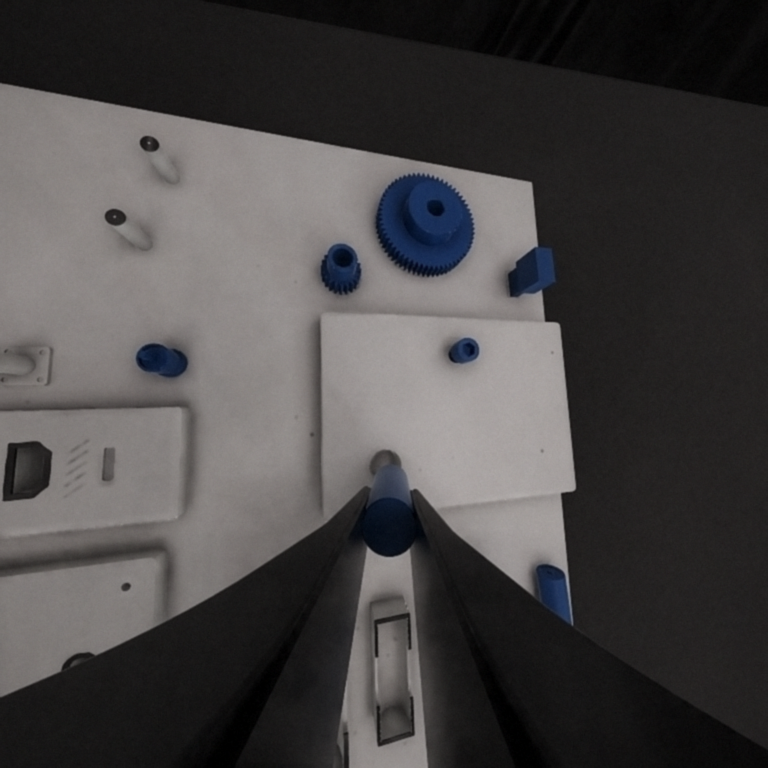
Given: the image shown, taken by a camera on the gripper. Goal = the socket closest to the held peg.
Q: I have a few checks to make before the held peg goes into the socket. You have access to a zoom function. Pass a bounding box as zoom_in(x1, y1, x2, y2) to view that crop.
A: zoom_in(350, 430, 520, 600)
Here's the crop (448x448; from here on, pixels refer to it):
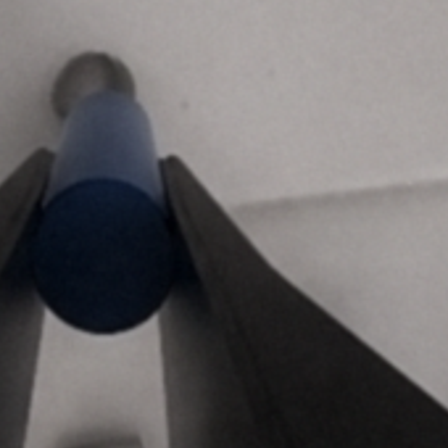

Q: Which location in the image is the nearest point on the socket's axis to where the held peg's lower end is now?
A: (108, 109)

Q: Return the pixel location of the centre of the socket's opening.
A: (94, 95)

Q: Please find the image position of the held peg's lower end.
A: (108, 135)

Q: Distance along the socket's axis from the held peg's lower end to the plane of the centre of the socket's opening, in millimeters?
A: 11.9 mm

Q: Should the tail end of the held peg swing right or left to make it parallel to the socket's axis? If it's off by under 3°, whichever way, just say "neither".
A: right

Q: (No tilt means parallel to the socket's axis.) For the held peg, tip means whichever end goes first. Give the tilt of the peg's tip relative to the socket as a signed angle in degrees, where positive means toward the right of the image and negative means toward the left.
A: +15°

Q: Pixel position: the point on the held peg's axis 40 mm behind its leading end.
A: (104, 222)

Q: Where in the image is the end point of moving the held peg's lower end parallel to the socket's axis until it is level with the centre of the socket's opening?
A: (93, 119)

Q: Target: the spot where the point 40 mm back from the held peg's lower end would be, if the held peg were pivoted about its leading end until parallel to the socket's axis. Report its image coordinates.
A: (186, 222)

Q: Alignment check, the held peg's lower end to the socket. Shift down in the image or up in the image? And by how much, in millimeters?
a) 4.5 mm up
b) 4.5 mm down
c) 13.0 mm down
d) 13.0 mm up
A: a

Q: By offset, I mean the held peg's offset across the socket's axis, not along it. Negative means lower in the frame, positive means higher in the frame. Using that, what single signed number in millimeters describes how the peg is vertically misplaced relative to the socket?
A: -4.5 mm

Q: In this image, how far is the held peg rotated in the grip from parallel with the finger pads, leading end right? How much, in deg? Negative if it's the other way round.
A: 0

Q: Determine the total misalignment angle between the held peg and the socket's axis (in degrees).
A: 15°
